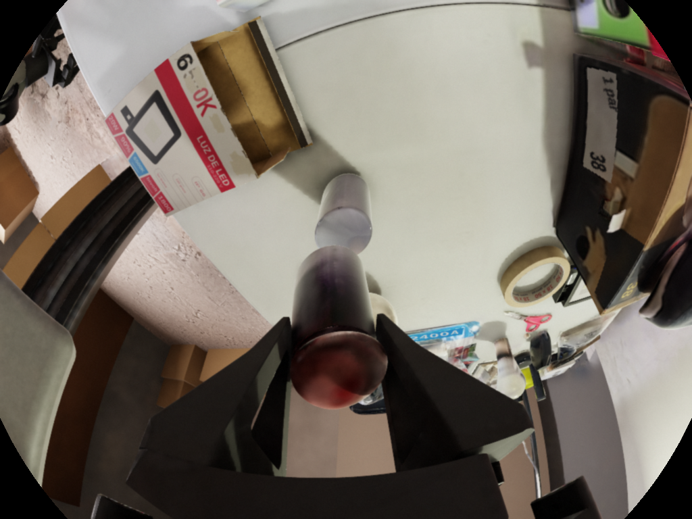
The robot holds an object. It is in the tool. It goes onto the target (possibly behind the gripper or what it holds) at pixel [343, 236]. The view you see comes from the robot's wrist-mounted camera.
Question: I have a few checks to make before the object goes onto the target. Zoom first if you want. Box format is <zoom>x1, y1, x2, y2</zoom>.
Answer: <zoom>130, 140, 480, 490</zoom>
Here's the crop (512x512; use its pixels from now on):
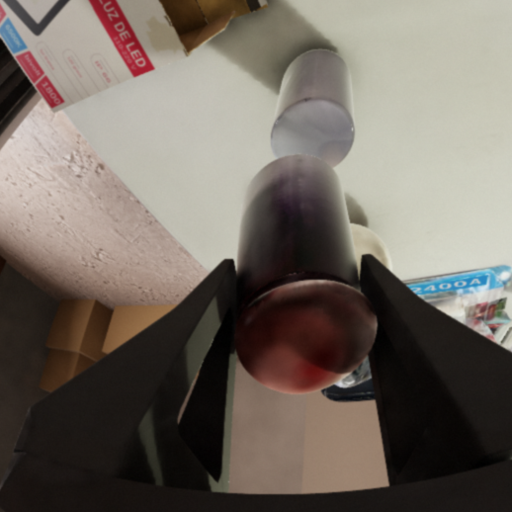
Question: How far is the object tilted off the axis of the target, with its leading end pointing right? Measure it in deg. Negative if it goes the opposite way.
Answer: -5
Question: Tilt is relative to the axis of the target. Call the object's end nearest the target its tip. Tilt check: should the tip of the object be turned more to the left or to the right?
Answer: right
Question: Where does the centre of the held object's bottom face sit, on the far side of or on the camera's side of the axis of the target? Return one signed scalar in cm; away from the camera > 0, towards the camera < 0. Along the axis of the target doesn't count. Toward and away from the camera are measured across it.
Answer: -0.01
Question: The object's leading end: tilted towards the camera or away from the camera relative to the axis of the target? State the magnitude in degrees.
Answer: away, 18°
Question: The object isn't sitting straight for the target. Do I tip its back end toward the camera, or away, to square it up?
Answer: Away
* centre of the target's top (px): (311, 141)
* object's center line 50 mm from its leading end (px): (297, 304)
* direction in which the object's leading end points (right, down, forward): [-0.08, -0.47, 0.88]
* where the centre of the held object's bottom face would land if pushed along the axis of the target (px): (299, 139)
